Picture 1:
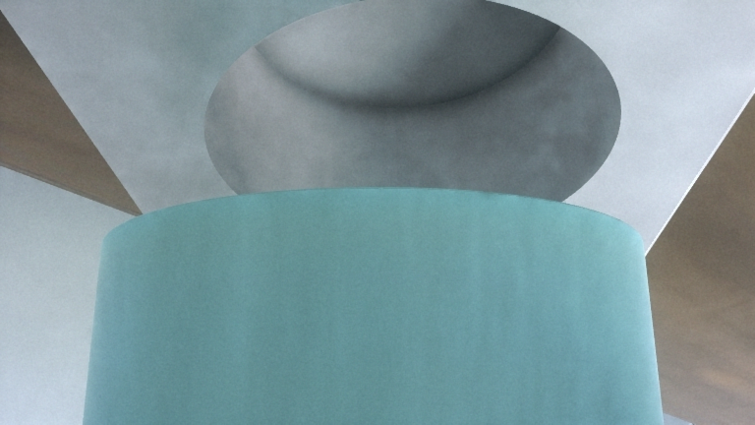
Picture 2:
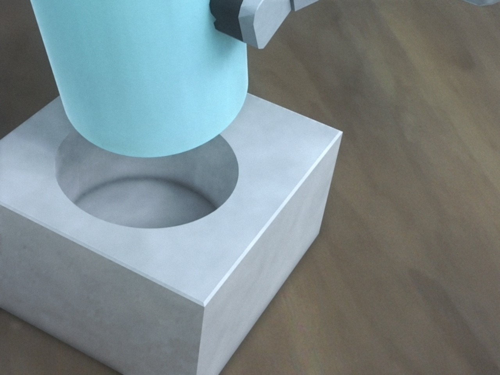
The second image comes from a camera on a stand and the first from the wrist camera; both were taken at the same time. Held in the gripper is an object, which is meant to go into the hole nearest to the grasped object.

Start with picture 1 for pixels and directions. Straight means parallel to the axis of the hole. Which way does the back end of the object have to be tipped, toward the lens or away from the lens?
Toward the lens

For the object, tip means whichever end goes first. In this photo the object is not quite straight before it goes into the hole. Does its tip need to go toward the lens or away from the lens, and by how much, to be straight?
Away from the lens, 15°

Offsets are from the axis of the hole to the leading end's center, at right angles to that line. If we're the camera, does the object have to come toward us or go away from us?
away from us

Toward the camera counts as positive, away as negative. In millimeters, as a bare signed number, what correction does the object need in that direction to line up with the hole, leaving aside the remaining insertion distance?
-11.7

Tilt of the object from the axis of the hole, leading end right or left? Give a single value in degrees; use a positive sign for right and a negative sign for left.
1
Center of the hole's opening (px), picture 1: (410, 152)
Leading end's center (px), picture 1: (373, 261)
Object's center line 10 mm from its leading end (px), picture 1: (373, 342)
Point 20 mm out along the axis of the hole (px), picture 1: (416, 266)
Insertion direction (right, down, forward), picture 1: [-0.01, -0.86, 0.50]
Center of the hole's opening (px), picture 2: (147, 163)
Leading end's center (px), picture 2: (155, 84)
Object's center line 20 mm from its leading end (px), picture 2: (148, 42)
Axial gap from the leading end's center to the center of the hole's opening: 0.0248 m
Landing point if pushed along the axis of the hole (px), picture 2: (152, 140)
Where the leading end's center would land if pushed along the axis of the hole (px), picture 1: (371, 106)
